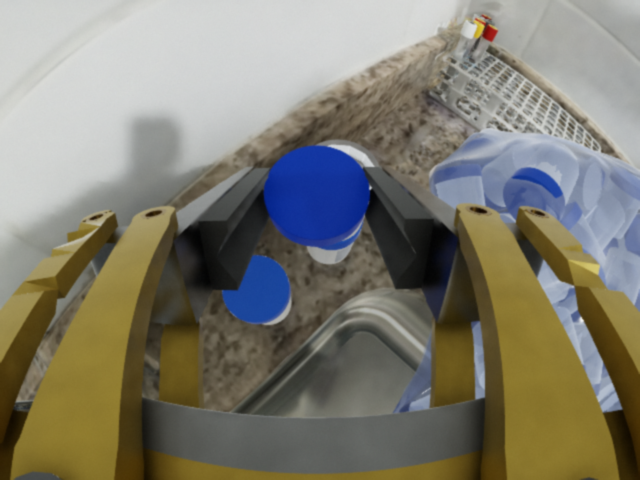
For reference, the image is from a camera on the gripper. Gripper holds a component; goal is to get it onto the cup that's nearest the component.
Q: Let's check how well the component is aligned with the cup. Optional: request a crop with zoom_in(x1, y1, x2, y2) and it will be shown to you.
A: zoom_in(180, 70, 420, 310)
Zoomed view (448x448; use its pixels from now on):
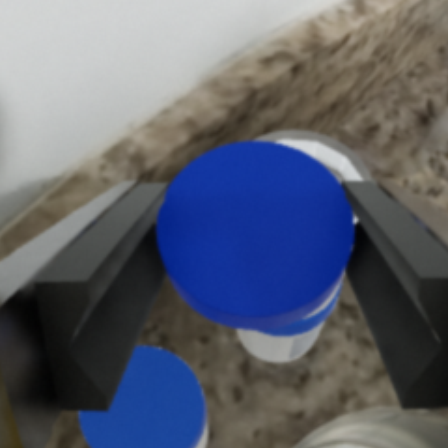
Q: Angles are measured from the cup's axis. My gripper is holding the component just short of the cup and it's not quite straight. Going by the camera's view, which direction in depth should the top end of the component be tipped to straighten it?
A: Away from the camera
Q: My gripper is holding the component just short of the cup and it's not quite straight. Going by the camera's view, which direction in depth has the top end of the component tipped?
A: Toward the camera
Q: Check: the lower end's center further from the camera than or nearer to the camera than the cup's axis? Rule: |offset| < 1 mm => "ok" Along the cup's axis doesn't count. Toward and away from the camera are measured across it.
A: Nearer
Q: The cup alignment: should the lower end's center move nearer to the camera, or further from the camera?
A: Further
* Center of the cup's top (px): (298, 190)
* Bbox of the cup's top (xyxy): [230, 139, 365, 249]
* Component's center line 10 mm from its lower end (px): (255, 220)
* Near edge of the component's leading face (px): (246, 329)
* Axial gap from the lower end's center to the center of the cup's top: 13 mm
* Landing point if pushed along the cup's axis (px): (255, 263)
